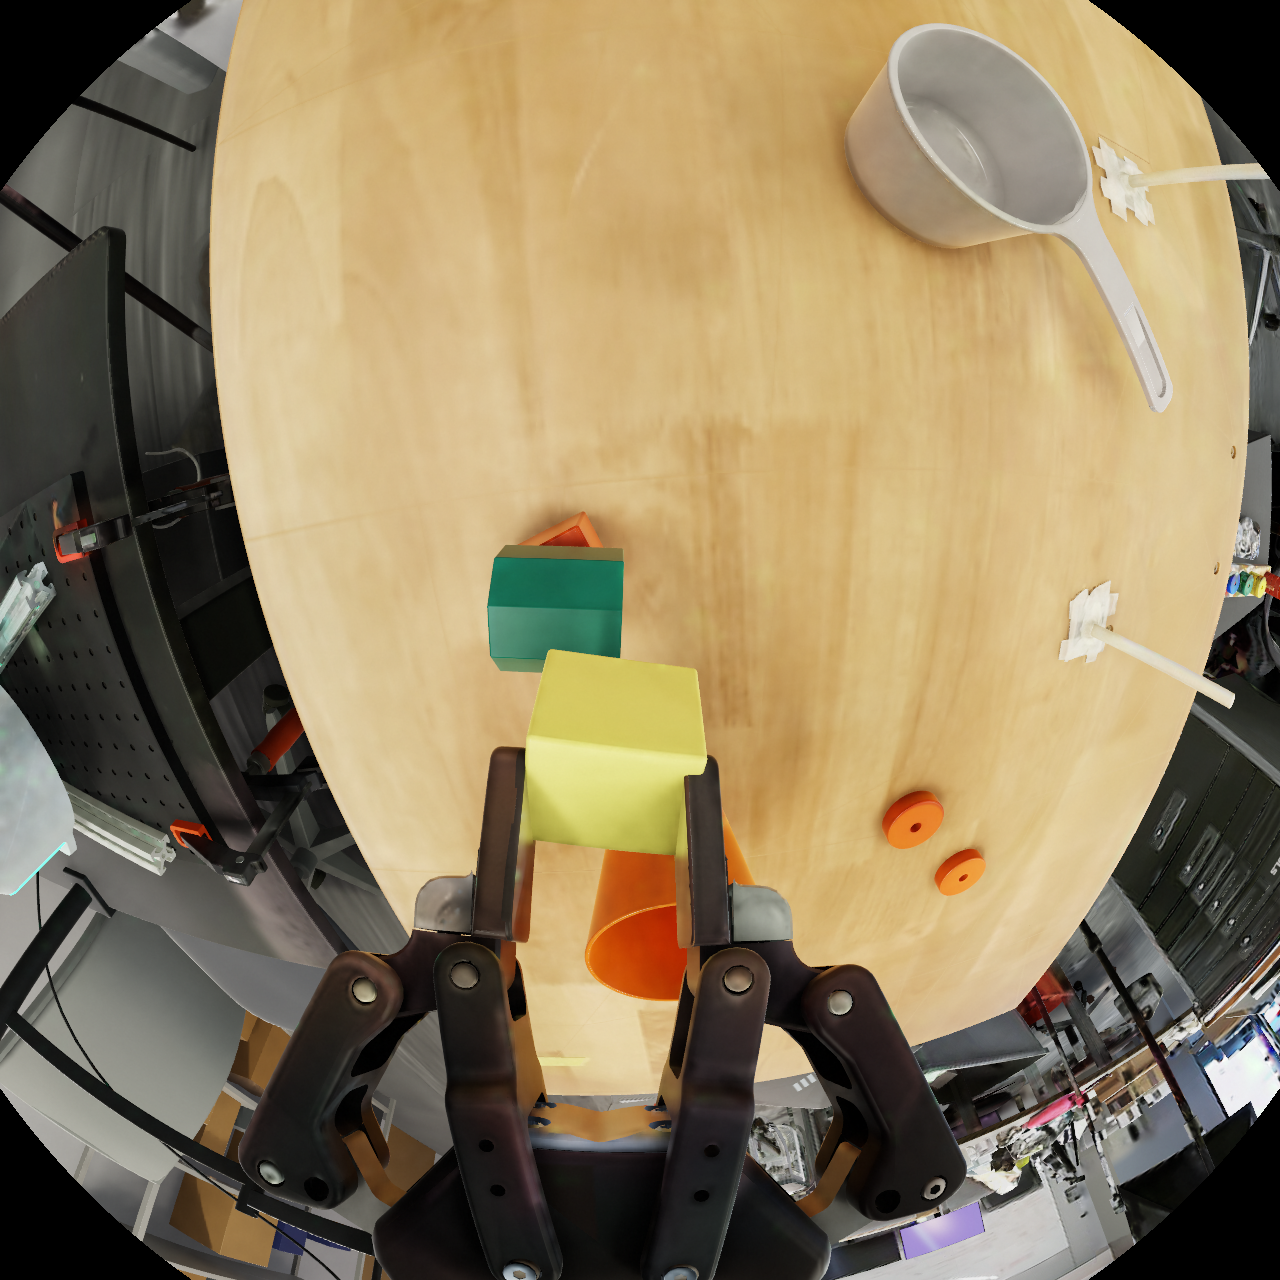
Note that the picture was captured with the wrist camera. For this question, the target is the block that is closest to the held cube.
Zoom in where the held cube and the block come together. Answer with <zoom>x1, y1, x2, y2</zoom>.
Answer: <zoom>450, 440, 940, 930</zoom>
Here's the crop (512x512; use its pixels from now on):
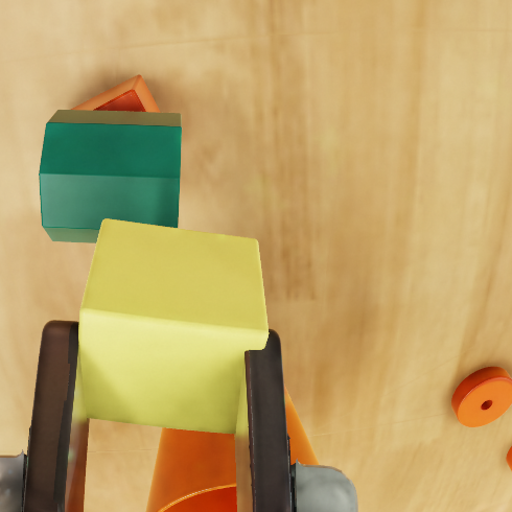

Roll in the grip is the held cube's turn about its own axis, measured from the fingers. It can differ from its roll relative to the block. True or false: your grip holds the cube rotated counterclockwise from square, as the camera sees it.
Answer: False

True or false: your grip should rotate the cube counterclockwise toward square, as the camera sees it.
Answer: True

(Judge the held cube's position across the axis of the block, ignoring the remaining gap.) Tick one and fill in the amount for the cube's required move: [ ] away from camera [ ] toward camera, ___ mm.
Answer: Toward camera, 4.9 mm

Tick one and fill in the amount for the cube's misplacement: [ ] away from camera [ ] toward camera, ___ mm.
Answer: Away from camera, 4.9 mm

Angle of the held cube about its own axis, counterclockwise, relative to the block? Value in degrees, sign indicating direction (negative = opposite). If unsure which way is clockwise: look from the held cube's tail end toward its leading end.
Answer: -5.4

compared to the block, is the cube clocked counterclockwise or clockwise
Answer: clockwise

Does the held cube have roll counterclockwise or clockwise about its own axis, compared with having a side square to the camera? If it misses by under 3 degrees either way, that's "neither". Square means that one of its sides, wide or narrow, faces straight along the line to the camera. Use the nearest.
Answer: clockwise

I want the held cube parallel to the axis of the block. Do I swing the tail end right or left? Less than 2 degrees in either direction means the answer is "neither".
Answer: neither

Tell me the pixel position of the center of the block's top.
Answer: [108, 203]

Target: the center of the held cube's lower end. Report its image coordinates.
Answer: [171, 284]

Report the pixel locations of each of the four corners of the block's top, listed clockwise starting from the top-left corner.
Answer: [38, 171], [181, 177], [178, 235], [41, 228]

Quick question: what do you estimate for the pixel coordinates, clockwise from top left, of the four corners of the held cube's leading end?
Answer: [102, 215], [258, 237], [232, 343], [93, 326]

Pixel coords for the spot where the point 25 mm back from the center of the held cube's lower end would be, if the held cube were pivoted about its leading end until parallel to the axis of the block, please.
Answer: [170, 353]

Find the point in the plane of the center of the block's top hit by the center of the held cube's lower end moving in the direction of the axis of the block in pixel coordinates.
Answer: [173, 230]
